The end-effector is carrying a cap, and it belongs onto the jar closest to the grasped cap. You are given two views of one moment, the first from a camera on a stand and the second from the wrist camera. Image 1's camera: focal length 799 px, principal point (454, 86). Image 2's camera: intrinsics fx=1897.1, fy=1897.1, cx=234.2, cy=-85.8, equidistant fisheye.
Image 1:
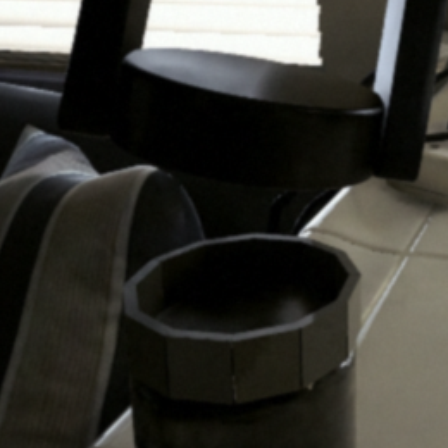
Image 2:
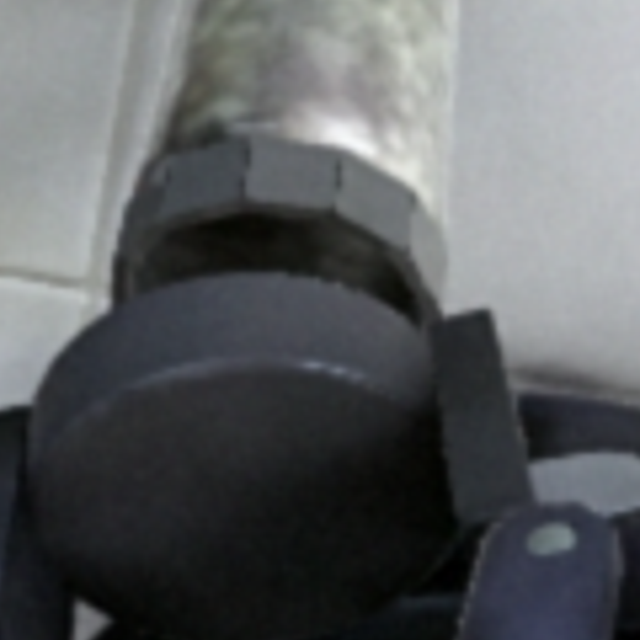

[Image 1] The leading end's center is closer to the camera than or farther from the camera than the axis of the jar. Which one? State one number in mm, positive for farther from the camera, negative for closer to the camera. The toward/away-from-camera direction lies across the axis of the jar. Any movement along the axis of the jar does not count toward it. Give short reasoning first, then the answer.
Image 1: leading end at (246, 148), jar at (244, 278)
Image 2: leading end at (242, 428), jar at (272, 319)
Let g be the gap along the axis, d the offset away from image 1's camera, and s the offset to the right in image 1
s ≈ 1.2 mm
In image 1 it looks 22.0 mm out along the axis: 0.89 g + 0.45 d = 22.0
In image 2 it looks 12.0 mm out along the axis: 0.77 g - 0.6 d - 0.24 s = 12.0
Solving: g = 21.3 mm, d = 6.8 mm
Final answer: +6.8
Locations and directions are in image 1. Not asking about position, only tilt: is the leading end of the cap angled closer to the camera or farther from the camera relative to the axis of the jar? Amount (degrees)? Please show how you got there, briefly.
Leading end at (246, 148)
10 mm back along its center line: (257, 93)
If it were straight, that would be at (244, 92)
The difference has a component of 0.8 px farther from the camera
At about 1.41 px/mm, that's 0.8 / 1.41 = 0.6 mm
Its rear end leans asin(0.6 / 10) = 3° that way, so its leading end points closer to the camera
Final answer: 3° closer
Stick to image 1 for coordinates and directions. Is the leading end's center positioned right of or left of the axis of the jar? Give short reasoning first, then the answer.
Leading end at (246, 148), jar at (244, 278)
Gap along the axis ≈ 21.3 mm
Pushed straight on, it lands at (251, 260)
Its miss has a component of 7.3 px right
Scale that way ≈ 5.87 px/mm
Offset = 7.3 / 5.87 = 1.2 mm
Final answer: right
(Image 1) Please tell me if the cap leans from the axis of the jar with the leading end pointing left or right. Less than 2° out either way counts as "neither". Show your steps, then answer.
Leading end at (246, 148)
10 mm back along its center line: (257, 93)
If it were straight, that would be at (244, 92)
The difference has a component of 12.5 px right
At about 6.0 px/mm, that's 12.5 / 6.0 = 2.1 mm
Its rear end leans asin(2.1 / 10) = 12° that way, so its leading end points left
Final answer: left
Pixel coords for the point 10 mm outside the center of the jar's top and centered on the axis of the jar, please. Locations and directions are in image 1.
(242, 224)
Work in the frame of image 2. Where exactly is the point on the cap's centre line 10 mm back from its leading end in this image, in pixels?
(248, 497)
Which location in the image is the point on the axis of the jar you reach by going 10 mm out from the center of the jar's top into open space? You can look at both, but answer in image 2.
(262, 386)
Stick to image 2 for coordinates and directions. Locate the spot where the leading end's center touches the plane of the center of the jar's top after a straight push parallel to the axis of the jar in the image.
(266, 280)
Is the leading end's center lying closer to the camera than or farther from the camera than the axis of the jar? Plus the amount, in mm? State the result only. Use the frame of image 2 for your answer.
6.7 mm closer
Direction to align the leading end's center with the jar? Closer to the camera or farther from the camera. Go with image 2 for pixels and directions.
farther
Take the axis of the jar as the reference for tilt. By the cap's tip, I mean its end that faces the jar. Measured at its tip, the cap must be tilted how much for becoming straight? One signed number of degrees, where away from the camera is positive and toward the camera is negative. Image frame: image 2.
-7°
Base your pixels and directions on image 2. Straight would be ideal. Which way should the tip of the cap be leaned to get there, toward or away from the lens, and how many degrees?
Toward the lens, 7°
